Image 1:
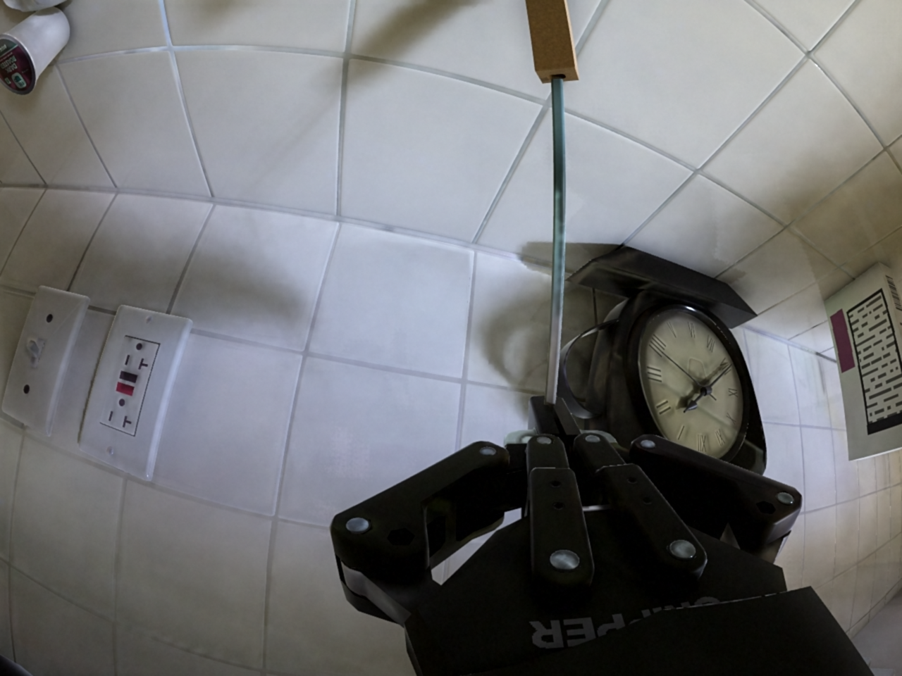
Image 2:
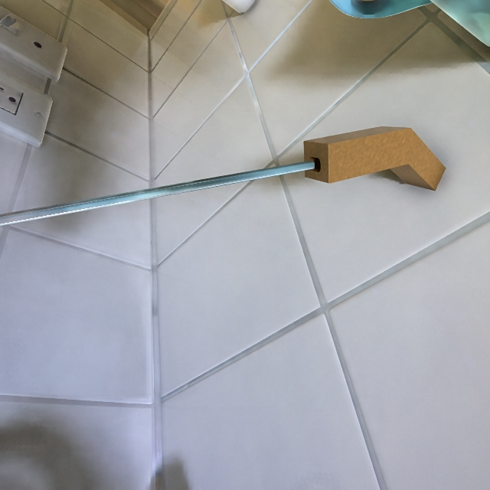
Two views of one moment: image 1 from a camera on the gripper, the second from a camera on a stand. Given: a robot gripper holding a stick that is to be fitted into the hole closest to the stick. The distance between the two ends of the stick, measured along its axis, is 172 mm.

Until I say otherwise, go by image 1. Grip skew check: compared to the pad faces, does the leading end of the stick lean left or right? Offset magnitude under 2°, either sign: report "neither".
neither
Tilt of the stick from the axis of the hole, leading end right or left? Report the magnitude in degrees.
right, 4°
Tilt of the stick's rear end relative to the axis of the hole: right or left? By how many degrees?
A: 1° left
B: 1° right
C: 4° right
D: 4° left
D
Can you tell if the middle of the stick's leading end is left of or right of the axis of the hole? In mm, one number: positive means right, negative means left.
0.0
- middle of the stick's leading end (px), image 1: (556, 80)
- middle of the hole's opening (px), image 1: (556, 76)
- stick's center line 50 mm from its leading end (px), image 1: (559, 208)
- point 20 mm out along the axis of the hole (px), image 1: (561, 125)
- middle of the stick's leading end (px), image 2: (311, 164)
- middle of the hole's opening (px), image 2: (314, 164)
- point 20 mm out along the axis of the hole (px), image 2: (266, 175)
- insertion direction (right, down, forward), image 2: [0.89, -0.26, 0.37]
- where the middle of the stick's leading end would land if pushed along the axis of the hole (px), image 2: (314, 164)
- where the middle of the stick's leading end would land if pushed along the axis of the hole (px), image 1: (556, 76)
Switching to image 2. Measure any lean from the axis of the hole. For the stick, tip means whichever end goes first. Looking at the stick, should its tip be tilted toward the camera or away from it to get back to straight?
away
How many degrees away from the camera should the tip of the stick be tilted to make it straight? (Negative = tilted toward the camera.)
3°
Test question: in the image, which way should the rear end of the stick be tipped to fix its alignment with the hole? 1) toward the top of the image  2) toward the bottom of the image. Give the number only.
2
